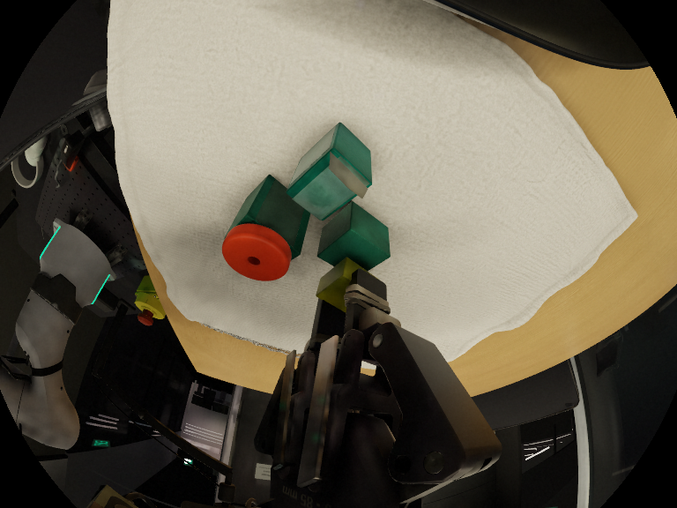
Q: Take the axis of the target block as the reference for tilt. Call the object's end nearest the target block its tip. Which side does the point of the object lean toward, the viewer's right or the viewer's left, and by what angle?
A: The viewer's right, 4°

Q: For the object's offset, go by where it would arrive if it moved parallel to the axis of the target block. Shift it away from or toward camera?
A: Toward

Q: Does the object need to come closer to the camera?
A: Yes.

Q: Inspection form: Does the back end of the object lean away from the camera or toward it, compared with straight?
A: The back end leans 7° toward the camera.

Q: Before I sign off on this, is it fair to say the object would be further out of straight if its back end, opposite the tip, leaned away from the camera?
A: No
